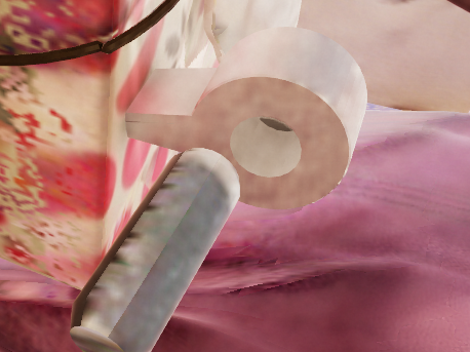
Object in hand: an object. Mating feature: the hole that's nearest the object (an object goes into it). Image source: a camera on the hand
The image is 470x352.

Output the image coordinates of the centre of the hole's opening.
[264, 147]
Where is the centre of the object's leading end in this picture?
[210, 170]
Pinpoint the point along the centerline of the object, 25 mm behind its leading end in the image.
[171, 234]
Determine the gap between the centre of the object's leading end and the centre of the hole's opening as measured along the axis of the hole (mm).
34
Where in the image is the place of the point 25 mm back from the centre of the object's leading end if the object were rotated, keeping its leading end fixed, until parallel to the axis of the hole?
[180, 228]
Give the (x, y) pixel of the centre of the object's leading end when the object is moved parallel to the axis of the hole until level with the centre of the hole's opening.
[242, 104]
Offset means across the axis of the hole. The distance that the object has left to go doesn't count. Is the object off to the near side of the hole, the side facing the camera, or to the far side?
near
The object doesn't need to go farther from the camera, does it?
Yes, it does.
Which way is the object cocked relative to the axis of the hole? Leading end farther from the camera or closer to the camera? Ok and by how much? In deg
9° closer
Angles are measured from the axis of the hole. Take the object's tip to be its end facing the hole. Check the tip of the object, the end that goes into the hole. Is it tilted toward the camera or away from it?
Toward the camera
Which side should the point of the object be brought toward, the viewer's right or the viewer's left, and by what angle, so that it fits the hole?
The viewer's left, 4°
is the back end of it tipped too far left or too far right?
left
